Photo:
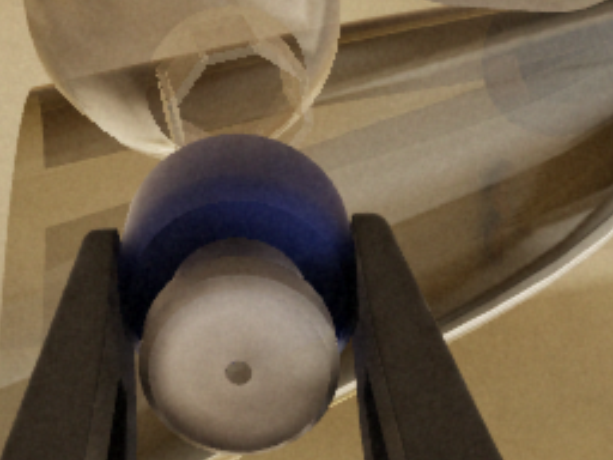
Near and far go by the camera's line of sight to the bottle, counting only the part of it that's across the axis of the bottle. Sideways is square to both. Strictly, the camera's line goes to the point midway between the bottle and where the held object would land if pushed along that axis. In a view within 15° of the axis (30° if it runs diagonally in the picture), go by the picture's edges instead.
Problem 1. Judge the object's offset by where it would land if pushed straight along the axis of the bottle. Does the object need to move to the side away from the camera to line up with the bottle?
No
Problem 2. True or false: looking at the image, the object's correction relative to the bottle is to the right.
True
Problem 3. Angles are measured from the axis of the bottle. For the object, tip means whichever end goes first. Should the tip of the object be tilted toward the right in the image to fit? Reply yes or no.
no
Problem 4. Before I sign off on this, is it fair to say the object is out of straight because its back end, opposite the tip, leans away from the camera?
No
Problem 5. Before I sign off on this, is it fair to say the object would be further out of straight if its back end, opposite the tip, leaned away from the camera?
No
